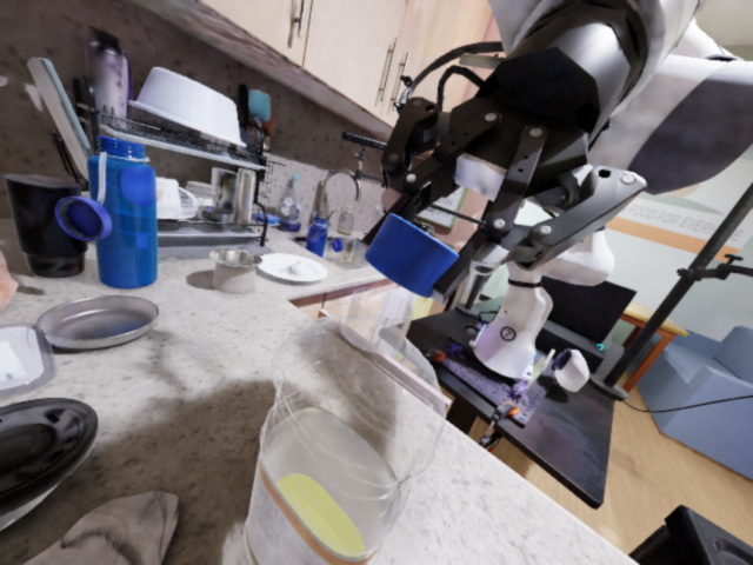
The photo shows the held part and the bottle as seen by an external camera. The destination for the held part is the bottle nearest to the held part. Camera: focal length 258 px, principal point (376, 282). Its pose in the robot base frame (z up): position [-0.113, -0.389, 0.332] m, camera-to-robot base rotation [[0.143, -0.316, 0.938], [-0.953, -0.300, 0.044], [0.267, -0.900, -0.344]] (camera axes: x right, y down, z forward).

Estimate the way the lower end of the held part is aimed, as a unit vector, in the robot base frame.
[-0.14, 0.25, -0.96]
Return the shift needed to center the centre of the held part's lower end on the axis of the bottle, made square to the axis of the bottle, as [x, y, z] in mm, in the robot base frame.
[1.6, 3.0, 0.0]
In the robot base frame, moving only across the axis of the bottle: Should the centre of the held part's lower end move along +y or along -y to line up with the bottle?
+y
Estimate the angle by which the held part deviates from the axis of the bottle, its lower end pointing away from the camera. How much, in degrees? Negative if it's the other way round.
-8.5
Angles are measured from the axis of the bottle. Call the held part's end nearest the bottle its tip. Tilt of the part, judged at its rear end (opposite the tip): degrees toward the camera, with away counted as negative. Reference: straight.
-8.5°
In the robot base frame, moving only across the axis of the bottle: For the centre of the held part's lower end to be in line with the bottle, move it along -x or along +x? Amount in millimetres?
+x, 2 mm
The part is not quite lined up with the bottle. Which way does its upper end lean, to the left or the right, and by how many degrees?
To the right, 14.5°
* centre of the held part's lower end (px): (397, 276)
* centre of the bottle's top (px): (383, 302)
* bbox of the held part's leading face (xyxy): [363, 255, 430, 299]
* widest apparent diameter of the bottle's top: 64 px
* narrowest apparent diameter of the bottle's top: 26 px
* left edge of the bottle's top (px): (352, 292)
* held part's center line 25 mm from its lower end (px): (423, 235)
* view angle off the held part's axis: 81.4°
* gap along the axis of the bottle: 17 mm
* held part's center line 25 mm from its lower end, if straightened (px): (411, 231)
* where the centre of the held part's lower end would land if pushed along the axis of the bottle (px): (388, 304)
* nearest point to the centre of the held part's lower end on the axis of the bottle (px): (392, 274)
